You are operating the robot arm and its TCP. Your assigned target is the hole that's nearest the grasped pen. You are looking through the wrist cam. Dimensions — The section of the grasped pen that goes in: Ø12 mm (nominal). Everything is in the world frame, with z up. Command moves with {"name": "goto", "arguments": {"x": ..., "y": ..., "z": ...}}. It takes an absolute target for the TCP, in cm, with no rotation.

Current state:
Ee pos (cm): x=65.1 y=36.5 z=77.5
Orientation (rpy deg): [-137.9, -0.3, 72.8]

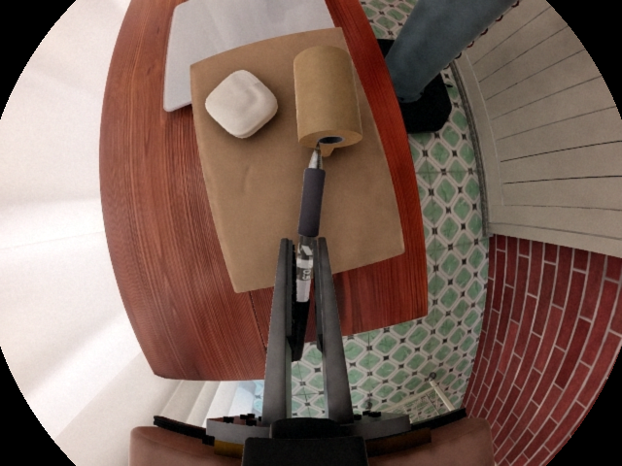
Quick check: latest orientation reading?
[-137.9, -0.3, 72.8]
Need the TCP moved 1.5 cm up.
{"name": "goto", "arguments": {"x": 65.1, "y": 36.5, "z": 79.0}}
